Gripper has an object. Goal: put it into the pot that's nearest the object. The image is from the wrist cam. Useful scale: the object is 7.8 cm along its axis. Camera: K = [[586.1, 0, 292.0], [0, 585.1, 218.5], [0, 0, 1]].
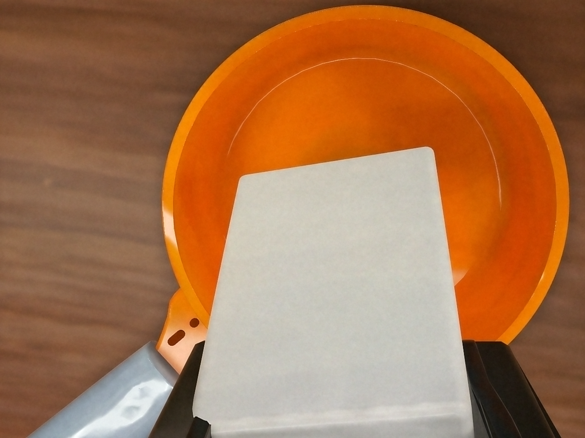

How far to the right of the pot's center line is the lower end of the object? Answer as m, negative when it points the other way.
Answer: -0.0020
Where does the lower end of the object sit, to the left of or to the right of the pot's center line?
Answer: left
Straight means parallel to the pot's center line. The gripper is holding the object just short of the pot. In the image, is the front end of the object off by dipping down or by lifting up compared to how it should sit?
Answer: up
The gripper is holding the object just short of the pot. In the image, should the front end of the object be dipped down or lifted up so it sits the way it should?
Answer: down
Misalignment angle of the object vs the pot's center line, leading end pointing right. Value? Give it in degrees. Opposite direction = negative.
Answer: -1
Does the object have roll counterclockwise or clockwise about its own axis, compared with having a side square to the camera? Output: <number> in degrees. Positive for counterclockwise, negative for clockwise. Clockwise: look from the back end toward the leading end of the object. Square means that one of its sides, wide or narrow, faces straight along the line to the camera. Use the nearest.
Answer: 10
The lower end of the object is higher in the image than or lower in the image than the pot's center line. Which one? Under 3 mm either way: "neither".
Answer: neither
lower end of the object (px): (348, 240)
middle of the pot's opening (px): (358, 217)
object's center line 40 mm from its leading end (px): (347, 399)
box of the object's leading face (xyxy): [238, 141, 449, 321]
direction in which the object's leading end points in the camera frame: [0.09, -0.49, 0.86]
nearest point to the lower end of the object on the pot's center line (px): (359, 237)
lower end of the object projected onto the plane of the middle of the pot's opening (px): (349, 220)
